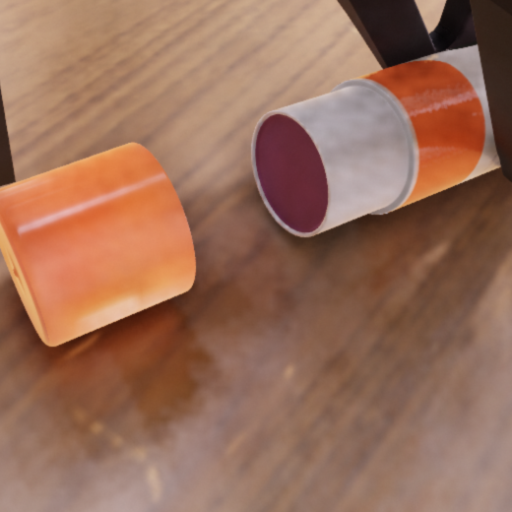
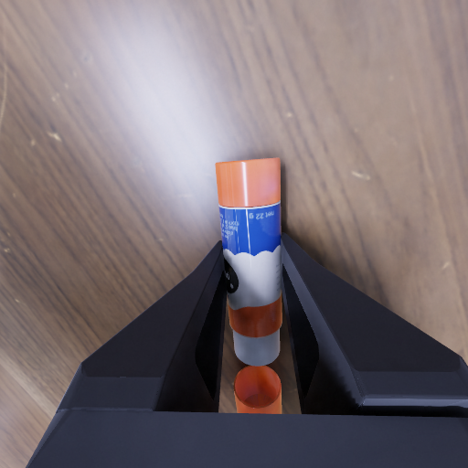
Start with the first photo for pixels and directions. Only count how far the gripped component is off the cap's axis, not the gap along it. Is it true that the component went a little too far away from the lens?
No
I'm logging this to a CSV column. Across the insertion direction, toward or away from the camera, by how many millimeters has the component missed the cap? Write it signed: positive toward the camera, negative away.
1
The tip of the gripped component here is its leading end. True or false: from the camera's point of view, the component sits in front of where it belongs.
True
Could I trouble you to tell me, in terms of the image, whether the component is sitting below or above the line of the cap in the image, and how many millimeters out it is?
Below, 1 mm
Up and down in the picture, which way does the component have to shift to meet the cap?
Up
